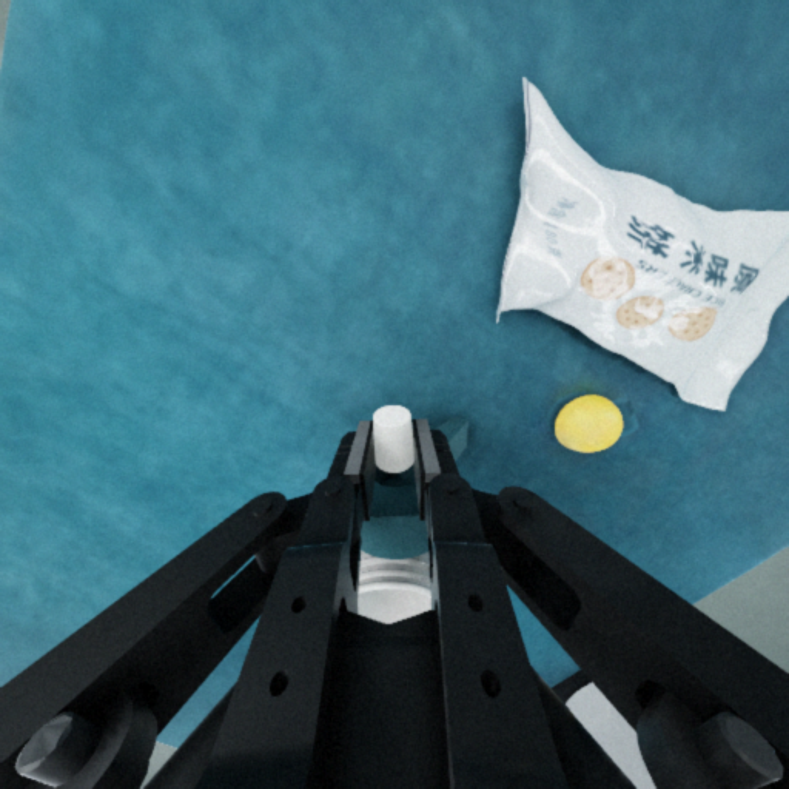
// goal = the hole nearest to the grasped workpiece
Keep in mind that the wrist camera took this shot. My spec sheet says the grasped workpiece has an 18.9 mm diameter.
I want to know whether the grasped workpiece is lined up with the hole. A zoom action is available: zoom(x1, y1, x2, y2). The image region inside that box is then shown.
zoom(320, 370, 500, 550)
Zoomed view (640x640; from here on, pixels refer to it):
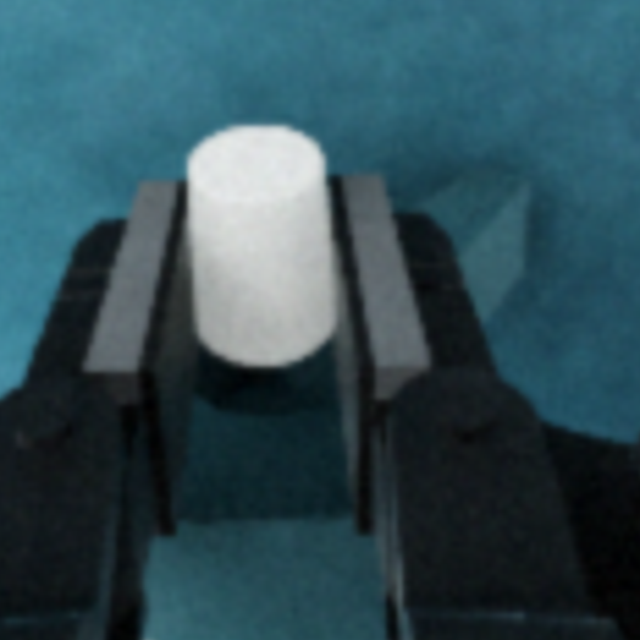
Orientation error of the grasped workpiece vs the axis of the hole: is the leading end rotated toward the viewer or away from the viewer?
Away
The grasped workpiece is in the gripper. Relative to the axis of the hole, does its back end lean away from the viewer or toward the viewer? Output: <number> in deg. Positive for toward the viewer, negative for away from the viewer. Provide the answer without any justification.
13
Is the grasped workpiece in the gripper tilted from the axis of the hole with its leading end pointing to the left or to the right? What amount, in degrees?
0°
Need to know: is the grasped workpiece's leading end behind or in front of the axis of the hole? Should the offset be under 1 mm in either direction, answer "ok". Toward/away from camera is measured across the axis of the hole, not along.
In front
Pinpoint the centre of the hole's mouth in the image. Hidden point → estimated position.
(268, 361)
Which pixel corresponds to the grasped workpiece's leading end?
(265, 311)
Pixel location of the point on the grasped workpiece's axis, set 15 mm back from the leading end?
(260, 222)
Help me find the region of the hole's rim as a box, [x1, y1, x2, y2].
[184, 315, 352, 415]
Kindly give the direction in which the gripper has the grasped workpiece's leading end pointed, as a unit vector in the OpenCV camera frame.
[0.05, 0.86, 0.51]
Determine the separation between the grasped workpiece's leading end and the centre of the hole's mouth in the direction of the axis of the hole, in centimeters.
1.51
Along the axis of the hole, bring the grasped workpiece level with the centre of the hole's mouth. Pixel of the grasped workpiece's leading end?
(271, 407)
